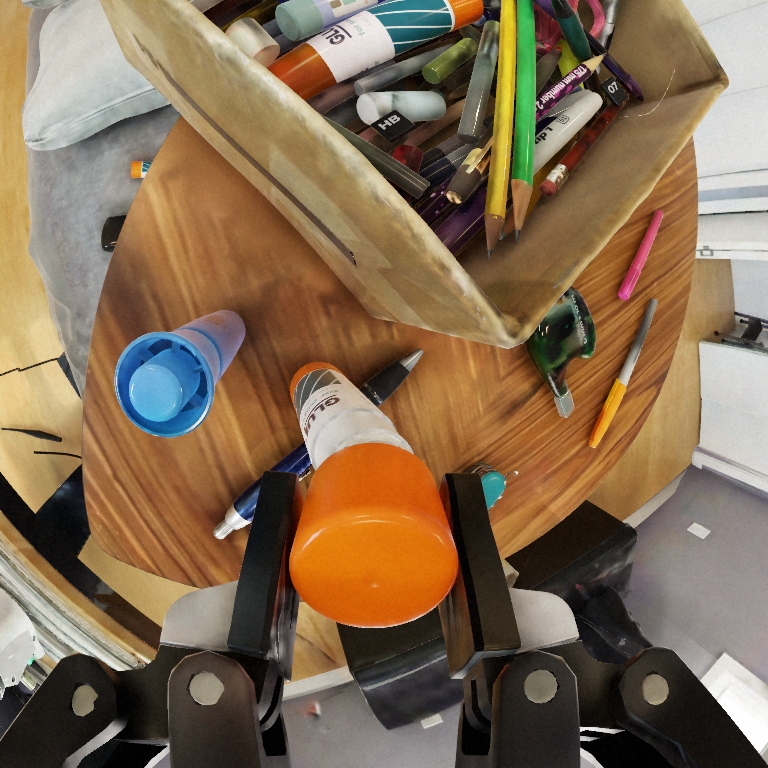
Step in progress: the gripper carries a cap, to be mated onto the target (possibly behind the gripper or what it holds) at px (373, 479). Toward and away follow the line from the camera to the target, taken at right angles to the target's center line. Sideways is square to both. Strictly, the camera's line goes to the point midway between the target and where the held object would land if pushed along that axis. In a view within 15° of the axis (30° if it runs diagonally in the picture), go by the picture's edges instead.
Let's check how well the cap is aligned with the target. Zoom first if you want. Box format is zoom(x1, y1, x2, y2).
zoom(180, 350, 470, 640)
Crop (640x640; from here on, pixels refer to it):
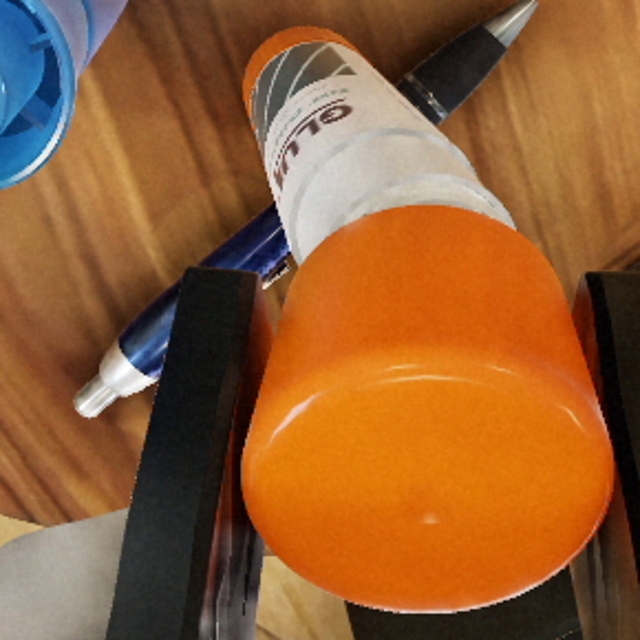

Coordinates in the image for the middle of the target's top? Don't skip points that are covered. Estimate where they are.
(427,285)

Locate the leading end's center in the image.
(425,331)

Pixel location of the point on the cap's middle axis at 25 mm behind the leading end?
(438,505)

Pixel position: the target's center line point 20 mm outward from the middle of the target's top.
(489,379)

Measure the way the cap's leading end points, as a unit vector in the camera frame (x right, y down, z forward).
[-0.06, -0.24, 0.97]

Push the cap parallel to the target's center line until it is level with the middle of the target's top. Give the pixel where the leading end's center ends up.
(393,275)

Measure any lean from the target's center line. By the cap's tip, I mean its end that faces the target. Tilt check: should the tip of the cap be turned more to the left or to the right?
left

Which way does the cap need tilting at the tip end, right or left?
Left

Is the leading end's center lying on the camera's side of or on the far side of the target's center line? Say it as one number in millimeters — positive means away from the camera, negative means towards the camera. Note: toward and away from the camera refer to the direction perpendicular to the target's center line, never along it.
-3

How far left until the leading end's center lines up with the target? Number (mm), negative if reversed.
-3

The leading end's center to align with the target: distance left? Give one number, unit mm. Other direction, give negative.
-3

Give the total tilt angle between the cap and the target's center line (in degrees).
15 degrees
